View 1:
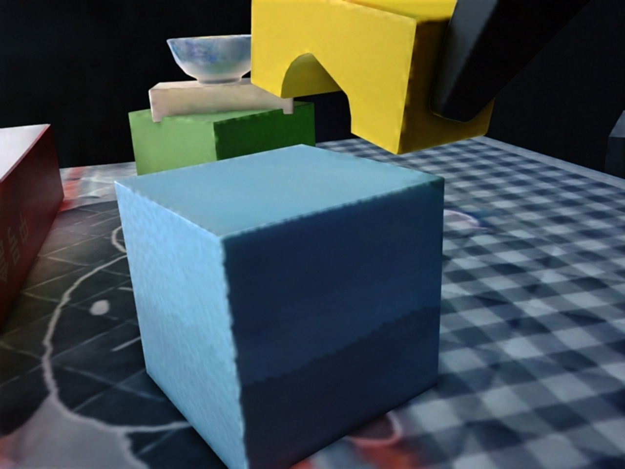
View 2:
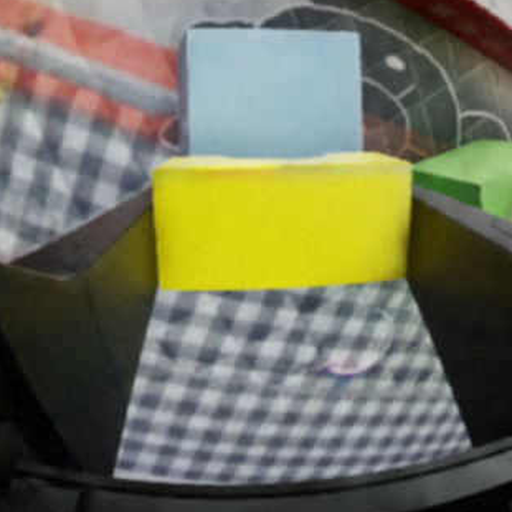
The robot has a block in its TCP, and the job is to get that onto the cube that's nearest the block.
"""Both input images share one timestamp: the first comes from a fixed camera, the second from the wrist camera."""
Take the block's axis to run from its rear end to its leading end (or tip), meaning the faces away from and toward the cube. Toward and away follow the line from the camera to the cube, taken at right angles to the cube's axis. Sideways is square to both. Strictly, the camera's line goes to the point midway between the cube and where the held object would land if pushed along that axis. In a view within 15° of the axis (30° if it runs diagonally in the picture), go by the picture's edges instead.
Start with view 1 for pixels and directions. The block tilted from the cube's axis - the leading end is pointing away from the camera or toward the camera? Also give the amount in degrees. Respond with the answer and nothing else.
Away, 9.4 degrees
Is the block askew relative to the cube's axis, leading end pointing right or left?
Left
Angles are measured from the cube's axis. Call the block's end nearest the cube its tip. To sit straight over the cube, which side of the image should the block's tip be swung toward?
Right
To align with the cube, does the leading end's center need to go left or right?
Left
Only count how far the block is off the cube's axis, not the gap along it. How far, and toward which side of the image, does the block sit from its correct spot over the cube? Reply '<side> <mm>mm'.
right 22mm
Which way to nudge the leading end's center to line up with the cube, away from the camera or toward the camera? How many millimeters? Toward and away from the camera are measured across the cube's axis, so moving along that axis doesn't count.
Toward, 8 mm
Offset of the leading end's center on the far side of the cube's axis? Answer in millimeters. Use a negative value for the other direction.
8
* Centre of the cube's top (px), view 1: [272, 177]
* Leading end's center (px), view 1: [358, 107]
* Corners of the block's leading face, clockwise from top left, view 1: [248, 83], [332, 73], [488, 136], [396, 157]
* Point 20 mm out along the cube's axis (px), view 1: [266, 95]
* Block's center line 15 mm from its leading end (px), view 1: [364, 46]
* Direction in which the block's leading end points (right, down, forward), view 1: [-0.06, 0.87, 0.49]
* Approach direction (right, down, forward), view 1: [0.05, 0.94, 0.35]
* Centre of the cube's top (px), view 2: [281, 122]
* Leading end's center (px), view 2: [276, 204]
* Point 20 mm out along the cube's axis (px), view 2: [303, 124]
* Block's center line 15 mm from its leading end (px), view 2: [281, 217]
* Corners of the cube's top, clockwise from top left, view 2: [185, 27], [360, 31], [364, 207], [192, 223]
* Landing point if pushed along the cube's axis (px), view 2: [263, 194]
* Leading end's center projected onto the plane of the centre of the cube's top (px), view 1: [359, 165]
